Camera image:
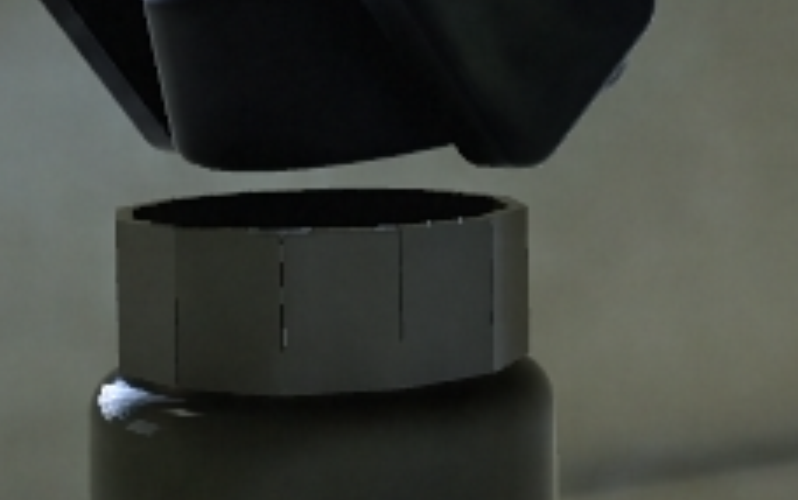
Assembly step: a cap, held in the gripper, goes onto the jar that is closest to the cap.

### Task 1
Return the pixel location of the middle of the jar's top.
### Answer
(319, 207)
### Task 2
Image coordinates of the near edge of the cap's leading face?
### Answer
(417, 157)
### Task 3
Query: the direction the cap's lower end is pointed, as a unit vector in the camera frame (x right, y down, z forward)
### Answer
[0.18, 0.97, 0.17]
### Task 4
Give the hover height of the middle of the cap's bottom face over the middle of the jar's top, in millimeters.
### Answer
8
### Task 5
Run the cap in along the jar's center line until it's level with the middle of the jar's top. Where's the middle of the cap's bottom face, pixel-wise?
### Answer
(407, 198)
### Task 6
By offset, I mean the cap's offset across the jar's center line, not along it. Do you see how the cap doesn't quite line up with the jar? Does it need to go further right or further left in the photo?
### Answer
It needs to go further left.
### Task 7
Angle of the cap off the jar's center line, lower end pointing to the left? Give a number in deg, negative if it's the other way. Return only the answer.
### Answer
-10
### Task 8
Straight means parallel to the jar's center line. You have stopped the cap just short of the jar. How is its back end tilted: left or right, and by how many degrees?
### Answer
Left, 10°
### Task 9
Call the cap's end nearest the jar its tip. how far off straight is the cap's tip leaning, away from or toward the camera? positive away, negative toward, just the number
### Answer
+7°
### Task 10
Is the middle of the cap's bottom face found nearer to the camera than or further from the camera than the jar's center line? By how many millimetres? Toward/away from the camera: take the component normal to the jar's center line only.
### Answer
Can't tell exactly from this view: probably between 3 mm nearer and 10 mm further. A closer look or another angle would help.
